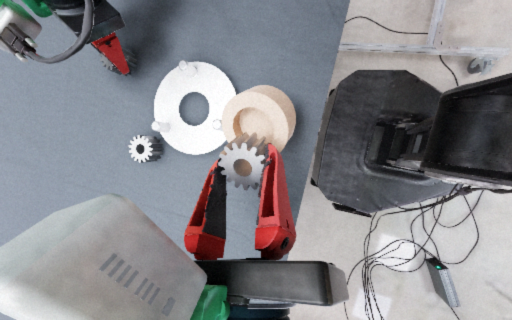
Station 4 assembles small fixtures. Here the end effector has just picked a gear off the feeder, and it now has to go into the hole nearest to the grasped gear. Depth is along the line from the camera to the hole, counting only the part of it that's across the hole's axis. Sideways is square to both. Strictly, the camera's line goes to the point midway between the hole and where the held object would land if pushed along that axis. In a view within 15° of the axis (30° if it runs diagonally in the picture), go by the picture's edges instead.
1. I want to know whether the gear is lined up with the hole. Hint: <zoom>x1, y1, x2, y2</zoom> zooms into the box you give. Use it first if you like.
<zoom>210, 60, 320, 170</zoom>
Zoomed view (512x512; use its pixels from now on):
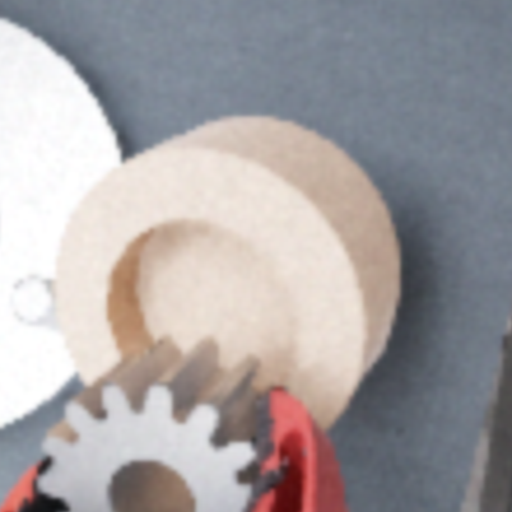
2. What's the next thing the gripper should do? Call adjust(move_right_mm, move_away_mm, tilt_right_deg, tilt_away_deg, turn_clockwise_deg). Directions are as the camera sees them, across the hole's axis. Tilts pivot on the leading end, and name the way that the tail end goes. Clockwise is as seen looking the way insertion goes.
adjust(-16.1, -3.9, 0, 7, 0)
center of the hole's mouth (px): (198, 324)
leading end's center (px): (200, 440)
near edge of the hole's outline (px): (262, 250)
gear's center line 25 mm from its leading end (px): (152, 500)
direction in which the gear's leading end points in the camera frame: [0.30, -0.42, 0.86]
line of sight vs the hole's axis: 31°
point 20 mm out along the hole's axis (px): (159, 361)
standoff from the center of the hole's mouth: 24.5 mm
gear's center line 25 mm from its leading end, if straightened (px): (143, 510)
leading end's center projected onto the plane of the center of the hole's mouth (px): (243, 387)
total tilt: 7°
